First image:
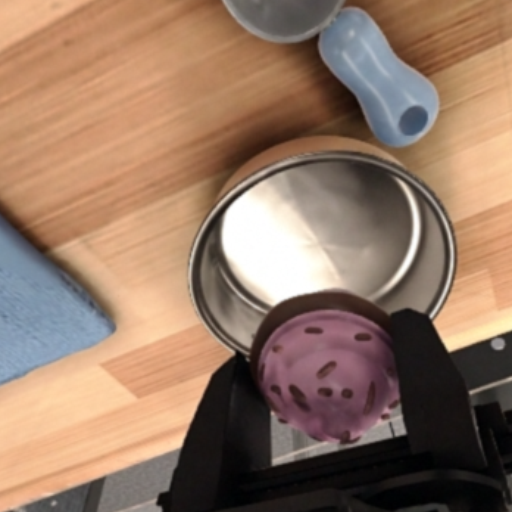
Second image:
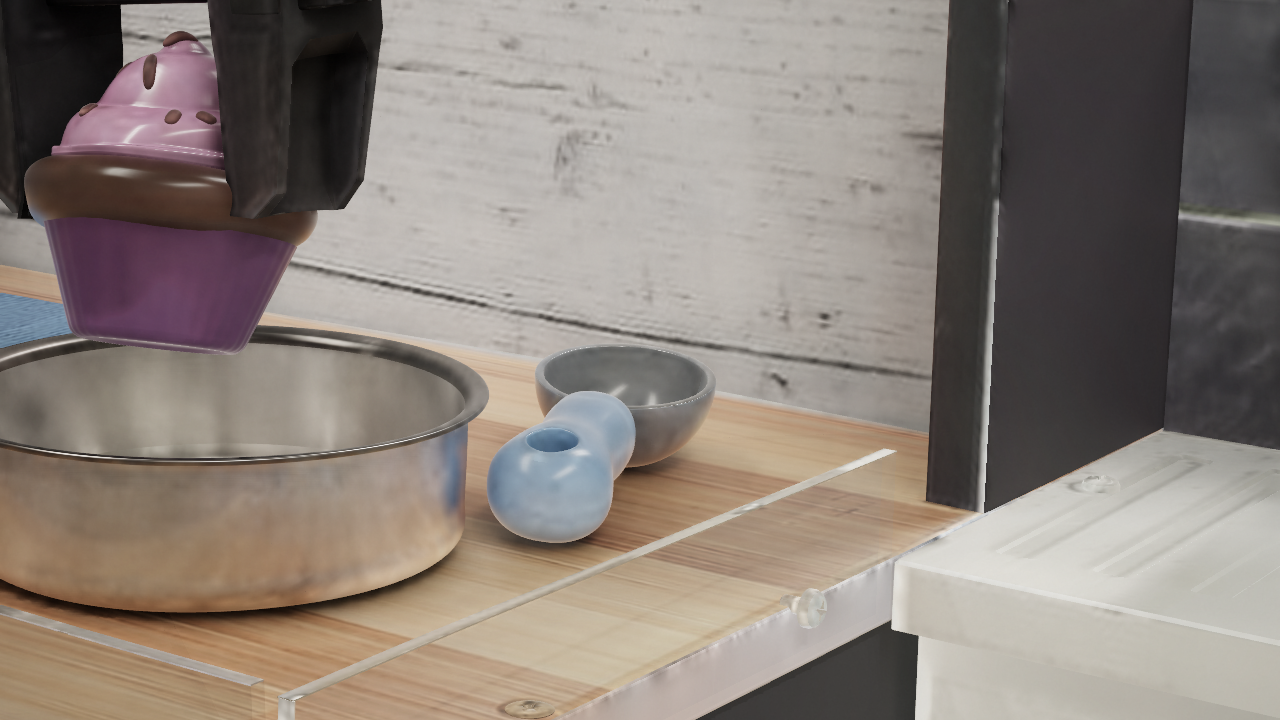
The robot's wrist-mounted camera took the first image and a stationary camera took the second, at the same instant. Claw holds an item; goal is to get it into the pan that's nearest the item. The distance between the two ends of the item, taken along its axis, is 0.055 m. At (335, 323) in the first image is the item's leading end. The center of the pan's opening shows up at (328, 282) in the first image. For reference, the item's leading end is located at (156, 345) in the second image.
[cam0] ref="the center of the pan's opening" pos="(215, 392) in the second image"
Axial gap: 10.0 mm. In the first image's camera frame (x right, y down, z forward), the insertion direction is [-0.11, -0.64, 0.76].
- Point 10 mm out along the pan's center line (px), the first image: (331, 299)
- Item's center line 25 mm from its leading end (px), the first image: (331, 363)
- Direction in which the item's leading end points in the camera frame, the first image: [0.09, -0.45, 0.89]
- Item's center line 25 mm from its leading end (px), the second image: (173, 204)
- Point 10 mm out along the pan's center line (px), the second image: (214, 337)
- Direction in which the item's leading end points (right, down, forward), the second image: [-0.10, 0.99, -0.06]
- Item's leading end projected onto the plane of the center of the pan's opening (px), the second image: (157, 401)
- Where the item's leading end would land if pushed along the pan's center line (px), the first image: (331, 305)

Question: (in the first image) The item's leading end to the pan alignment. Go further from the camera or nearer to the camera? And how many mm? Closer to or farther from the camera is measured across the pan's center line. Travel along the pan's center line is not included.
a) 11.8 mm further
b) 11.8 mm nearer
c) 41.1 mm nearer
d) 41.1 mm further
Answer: b

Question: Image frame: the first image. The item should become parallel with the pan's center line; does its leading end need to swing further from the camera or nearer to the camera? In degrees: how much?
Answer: 15° nearer

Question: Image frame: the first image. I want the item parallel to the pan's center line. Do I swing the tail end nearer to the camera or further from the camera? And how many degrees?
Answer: 15° further

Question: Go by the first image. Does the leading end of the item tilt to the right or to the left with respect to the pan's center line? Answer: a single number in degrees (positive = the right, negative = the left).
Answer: 9

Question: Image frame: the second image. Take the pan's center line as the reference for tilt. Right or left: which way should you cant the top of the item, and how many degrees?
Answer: Left, 7 degrees

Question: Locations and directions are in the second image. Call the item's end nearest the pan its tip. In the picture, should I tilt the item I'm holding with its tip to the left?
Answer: No
